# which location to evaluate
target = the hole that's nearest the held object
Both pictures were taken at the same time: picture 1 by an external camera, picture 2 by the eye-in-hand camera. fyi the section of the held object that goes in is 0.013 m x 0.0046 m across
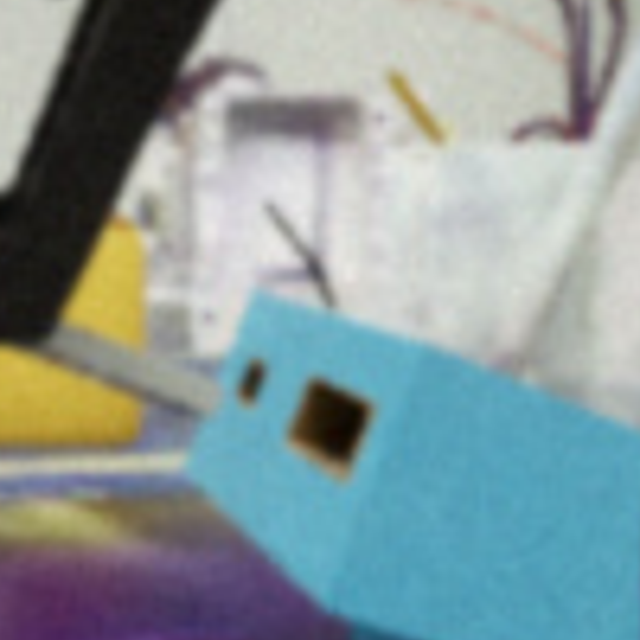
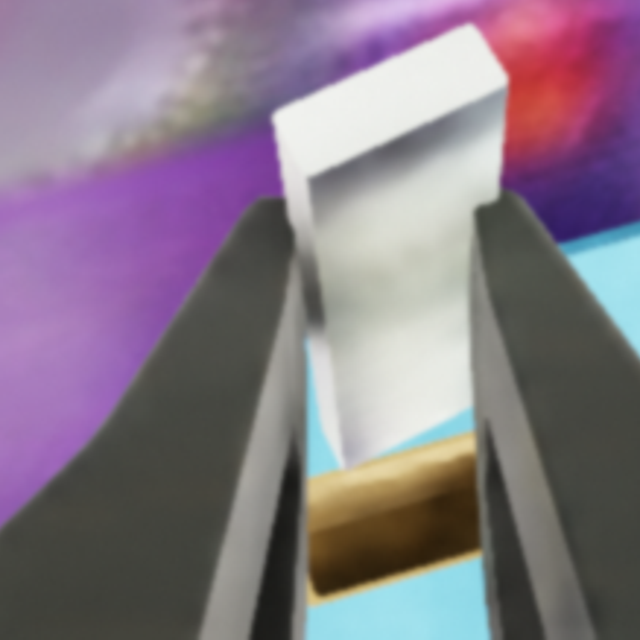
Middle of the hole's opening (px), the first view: (327, 425)
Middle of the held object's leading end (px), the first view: (201, 401)
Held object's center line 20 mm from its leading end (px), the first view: (67, 347)
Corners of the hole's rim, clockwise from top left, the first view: (312, 378), (372, 406), (344, 479), (287, 442)
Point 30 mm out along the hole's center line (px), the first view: (131, 350)
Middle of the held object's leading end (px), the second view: (401, 412)
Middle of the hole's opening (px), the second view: (399, 515)
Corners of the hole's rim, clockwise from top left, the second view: (287, 490), (479, 434), (513, 540), (314, 599)
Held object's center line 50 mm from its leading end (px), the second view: (394, 136)
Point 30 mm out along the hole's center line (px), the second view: (389, 401)
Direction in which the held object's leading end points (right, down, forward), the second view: [0.02, 0.56, 0.83]
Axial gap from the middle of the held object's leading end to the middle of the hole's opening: 17.7 mm
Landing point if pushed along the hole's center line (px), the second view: (405, 477)
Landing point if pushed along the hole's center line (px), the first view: (314, 443)
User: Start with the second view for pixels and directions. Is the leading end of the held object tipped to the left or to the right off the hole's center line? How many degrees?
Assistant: Left, 1°
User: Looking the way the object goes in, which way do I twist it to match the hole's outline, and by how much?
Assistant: Clockwise, 11°
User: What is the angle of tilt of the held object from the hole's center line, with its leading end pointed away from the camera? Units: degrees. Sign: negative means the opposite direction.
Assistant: 1
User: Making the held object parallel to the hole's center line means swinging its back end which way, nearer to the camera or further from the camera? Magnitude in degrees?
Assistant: Further, 1°
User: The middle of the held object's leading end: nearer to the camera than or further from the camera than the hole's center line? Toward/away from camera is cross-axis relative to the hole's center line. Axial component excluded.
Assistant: Further
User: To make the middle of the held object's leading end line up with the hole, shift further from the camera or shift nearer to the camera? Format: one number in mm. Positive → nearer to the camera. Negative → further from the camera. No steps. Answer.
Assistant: 3.3
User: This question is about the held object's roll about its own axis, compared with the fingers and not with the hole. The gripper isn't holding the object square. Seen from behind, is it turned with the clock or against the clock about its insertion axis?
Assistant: It's turned against the clock.
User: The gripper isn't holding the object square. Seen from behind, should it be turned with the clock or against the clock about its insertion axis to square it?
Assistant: It should be turned with the clock.
